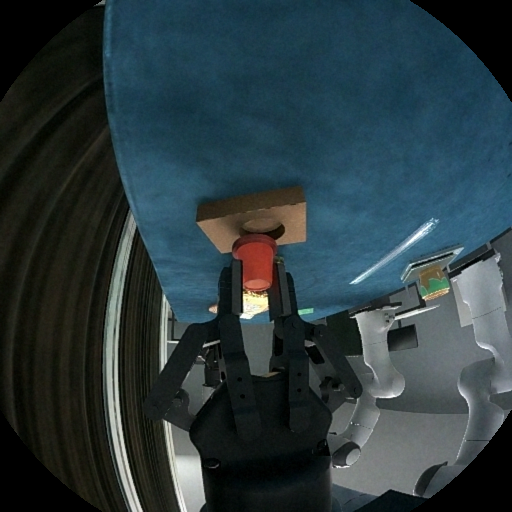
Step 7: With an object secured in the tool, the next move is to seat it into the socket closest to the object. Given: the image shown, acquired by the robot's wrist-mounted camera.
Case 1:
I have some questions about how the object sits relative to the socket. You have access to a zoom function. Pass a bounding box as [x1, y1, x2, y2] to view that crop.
[200, 200, 320, 320]
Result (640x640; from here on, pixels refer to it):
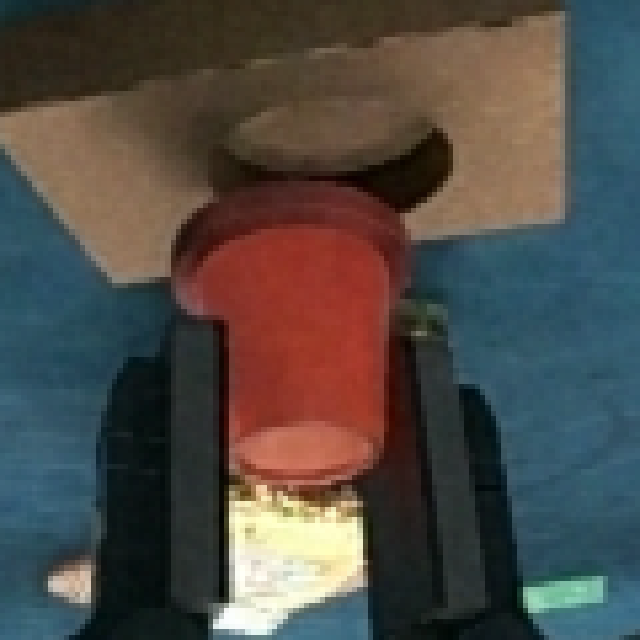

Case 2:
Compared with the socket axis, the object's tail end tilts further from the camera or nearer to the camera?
Nearer

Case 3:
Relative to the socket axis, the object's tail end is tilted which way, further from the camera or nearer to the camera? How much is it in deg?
6° nearer
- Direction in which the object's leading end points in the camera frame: [-0.06, -0.85, 0.52]
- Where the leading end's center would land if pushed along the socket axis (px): (285, 173)
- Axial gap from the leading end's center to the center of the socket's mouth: 1.28 cm

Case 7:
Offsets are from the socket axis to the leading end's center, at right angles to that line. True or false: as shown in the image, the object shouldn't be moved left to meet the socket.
True
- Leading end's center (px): (290, 251)
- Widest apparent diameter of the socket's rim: 248 px
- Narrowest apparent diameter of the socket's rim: 132 px
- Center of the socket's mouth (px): (330, 171)
